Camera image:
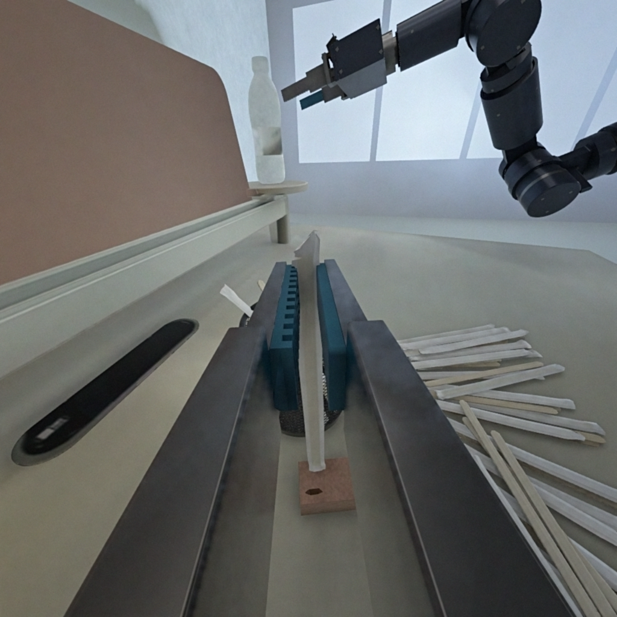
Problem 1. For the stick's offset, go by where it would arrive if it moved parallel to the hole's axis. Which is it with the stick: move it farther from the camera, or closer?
Move it closer to the camera, 5.4 mm.

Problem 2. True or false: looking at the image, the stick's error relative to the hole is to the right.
True
